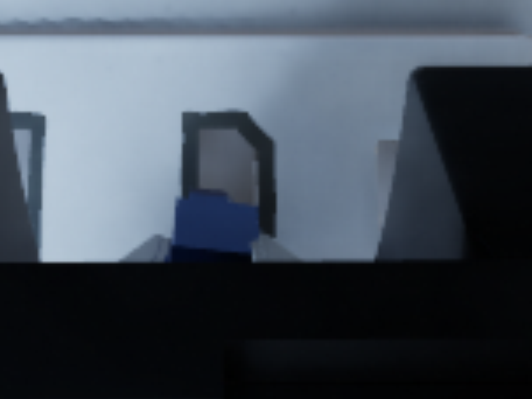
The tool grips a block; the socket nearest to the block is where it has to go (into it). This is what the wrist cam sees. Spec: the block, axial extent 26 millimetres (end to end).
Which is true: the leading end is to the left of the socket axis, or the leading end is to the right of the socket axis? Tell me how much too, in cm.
0.3 cm left
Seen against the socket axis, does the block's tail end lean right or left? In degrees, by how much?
Can't tell exactly from this view: probably between 9.0 degrees left and 23.0 degrees right. A closer look or another angle would help.
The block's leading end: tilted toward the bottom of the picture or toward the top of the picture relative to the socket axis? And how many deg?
Unclear from this view: somewhere between 33.0 degrees up and 5.0 degrees up. I'd look again from closer, or from another side.
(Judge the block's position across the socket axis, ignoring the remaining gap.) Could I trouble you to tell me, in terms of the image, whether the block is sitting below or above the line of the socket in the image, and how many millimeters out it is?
Below, 6 mm
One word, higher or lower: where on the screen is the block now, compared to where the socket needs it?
lower
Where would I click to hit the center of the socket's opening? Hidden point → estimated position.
x=227, y=190
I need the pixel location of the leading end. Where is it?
x=209, y=246
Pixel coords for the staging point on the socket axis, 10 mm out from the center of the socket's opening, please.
x=229, y=200
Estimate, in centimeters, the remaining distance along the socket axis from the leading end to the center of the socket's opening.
Hard to tell from nearly end-on: about 0.3 to 2.4 cm. A look from the side would help.
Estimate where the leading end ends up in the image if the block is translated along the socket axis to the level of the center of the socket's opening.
x=209, y=233
